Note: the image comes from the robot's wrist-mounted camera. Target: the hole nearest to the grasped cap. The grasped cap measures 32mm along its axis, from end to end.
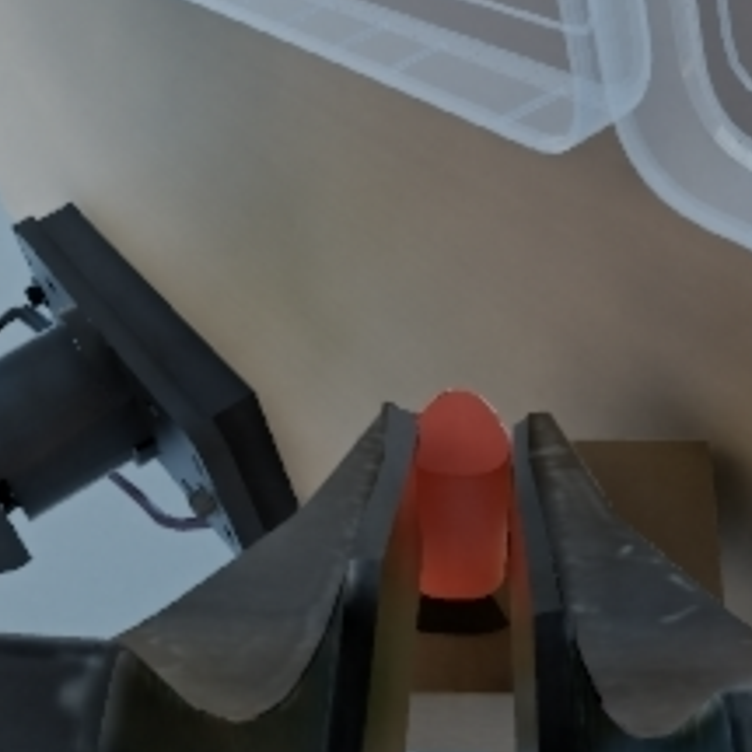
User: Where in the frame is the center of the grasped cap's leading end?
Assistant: [456, 561]
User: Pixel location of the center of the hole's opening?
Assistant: [457, 580]
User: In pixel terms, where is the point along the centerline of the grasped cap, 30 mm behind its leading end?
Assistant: [458, 445]
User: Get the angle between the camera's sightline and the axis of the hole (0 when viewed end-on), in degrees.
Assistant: 26°
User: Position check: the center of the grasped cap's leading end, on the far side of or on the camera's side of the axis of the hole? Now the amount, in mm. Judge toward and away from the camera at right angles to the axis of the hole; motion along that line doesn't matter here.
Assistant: Far side, 2.1 mm
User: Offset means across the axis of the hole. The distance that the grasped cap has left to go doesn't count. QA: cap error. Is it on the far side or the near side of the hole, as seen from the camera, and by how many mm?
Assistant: Far side, 2.1 mm
